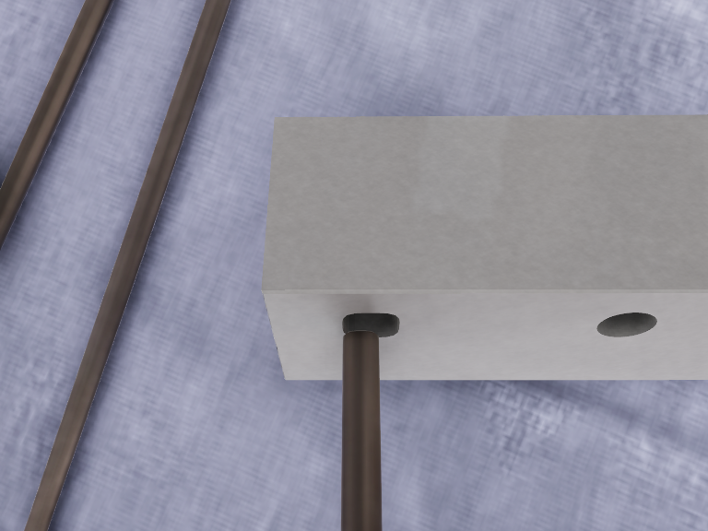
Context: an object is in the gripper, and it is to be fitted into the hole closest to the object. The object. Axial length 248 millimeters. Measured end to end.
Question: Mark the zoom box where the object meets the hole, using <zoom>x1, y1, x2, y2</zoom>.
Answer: <zoom>250, 260, 450, 460</zoom>
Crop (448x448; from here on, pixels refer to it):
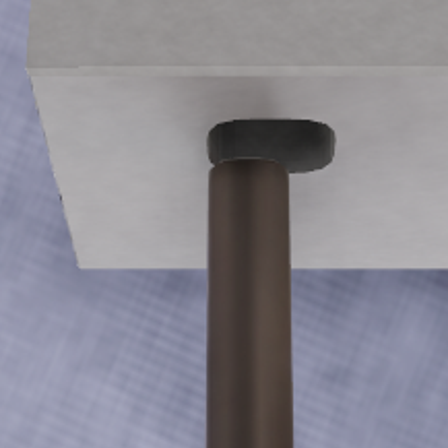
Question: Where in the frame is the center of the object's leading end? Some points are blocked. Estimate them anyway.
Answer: (248, 173)
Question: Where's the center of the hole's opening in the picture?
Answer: (271, 147)
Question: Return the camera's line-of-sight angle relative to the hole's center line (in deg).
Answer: 65°
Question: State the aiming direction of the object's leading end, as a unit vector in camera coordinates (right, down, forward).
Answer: [0.00, -0.83, 0.55]
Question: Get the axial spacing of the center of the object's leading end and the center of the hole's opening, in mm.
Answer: 1.3 mm
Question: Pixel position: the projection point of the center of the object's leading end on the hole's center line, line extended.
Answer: (271, 163)
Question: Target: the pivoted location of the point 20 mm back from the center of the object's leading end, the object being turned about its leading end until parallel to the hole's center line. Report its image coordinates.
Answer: (248, 428)
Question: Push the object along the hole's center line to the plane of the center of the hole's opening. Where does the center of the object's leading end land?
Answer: (248, 157)
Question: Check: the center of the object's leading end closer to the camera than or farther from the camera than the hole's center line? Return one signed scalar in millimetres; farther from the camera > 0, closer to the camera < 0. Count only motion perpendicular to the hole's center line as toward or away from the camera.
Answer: 1.9
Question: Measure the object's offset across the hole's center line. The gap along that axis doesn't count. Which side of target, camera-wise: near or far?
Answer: Far.
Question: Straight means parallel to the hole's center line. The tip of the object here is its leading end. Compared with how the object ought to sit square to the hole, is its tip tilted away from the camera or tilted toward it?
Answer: Away from the camera
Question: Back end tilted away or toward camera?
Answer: toward
